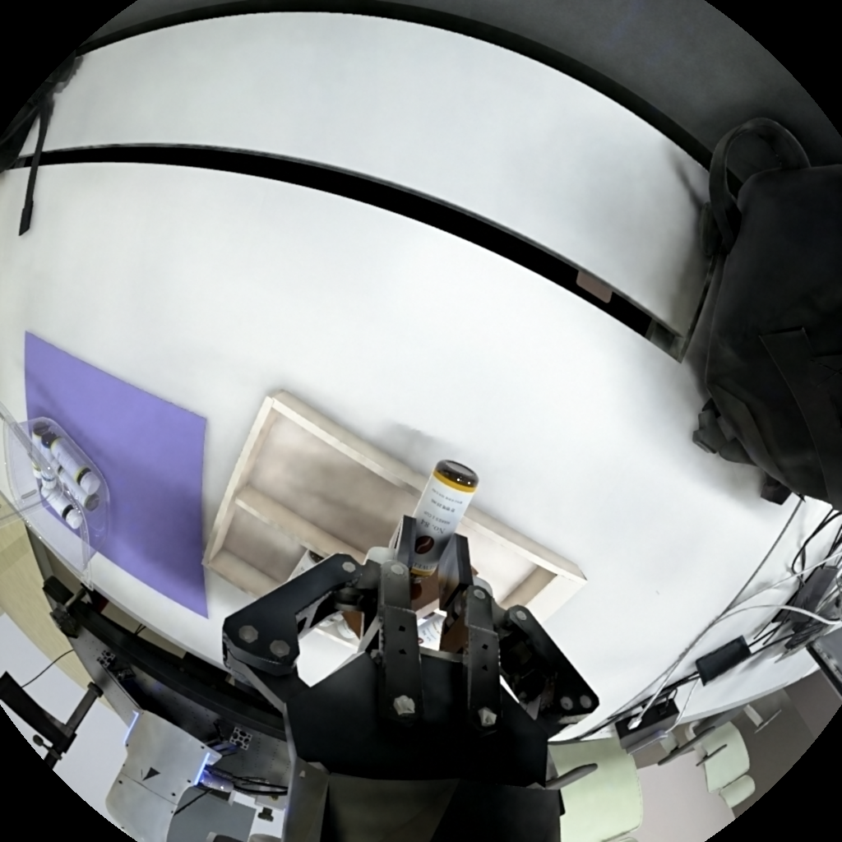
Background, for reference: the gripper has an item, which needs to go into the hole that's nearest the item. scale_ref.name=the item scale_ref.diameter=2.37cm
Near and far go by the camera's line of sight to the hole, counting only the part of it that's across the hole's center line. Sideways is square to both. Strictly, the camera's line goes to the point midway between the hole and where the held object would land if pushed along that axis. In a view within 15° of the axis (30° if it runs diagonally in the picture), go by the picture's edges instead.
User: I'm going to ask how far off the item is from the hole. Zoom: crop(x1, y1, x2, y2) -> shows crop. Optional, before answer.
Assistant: crop(290, 440, 520, 670)
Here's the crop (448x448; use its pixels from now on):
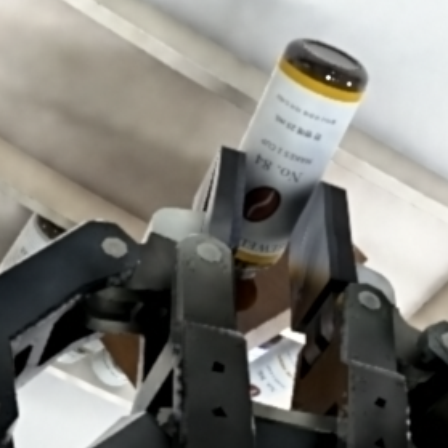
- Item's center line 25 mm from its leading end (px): (265, 193)

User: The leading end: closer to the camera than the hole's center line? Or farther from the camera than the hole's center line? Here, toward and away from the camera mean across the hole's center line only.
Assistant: Closer

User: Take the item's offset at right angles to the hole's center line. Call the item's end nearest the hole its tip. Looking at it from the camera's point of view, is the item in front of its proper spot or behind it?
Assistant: front
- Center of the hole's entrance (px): (223, 278)

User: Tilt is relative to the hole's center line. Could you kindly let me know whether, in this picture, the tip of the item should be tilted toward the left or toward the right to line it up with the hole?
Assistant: The tip should be tilted toward the left.

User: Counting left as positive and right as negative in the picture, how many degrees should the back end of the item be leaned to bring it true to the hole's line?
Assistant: -14°
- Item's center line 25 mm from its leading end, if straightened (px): (281, 206)
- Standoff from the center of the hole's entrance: 8 mm
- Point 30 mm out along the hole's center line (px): (282, 216)
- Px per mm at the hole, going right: 3.3
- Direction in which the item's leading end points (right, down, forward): [-0.38, 0.91, 0.17]
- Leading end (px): (231, 261)
